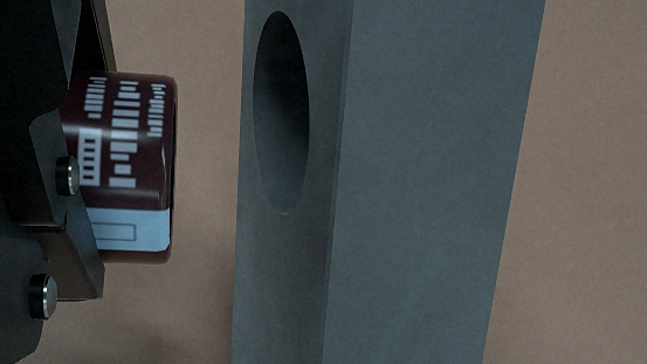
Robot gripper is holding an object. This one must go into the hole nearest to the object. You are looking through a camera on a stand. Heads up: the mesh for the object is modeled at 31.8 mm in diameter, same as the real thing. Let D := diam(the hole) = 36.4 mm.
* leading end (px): (173, 171)
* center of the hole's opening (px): (278, 114)
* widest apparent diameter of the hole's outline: 204 px
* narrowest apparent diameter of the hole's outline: 56 px
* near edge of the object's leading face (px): (170, 172)
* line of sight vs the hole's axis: 74 degrees
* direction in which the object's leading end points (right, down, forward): [0.99, 0.04, 0.13]
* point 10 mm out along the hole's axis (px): (224, 115)
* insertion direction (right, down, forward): [0.95, -0.07, 0.31]
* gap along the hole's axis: 21 mm
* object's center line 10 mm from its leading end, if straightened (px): (113, 174)
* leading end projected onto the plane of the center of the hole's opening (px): (291, 166)

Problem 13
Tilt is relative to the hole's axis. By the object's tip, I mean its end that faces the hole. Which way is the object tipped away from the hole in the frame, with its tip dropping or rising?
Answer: dropping

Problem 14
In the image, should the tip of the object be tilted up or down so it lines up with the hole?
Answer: up

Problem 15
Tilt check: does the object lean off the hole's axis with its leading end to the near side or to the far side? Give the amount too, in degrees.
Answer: near side, 12 degrees

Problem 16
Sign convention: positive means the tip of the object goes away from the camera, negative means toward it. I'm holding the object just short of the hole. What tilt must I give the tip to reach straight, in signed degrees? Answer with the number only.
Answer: 12

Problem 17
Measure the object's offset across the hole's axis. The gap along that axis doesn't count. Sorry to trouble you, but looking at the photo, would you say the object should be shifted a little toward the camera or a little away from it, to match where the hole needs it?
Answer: away

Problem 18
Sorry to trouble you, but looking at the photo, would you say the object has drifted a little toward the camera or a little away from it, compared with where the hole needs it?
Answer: toward
